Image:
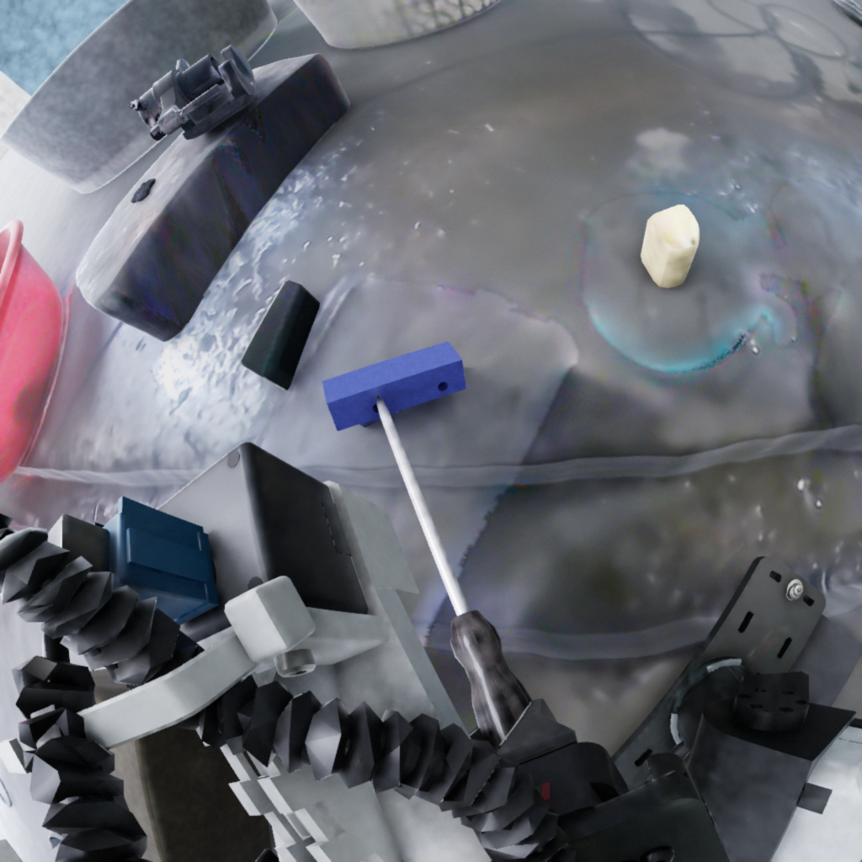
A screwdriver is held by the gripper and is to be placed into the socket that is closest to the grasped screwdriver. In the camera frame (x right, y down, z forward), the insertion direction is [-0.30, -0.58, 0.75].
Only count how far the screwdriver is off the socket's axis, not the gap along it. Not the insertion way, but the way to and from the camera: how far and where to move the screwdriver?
8.6 mm farther from the camera

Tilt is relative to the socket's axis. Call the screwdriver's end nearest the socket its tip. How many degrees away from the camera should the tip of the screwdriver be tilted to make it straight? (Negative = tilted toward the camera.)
9°

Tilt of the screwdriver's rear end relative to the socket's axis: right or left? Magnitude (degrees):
0 degrees

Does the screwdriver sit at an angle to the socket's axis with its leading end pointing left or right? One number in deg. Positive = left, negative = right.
0
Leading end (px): (377, 396)
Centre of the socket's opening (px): (377, 407)
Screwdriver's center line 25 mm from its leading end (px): (388, 424)
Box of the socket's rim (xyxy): [372, 403, 383, 412]
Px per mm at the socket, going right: 1.6
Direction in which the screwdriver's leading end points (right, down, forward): [-0.33, -0.69, 0.65]
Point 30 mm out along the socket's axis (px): (388, 437)
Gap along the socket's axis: 0.8 mm
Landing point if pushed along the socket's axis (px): (377, 395)
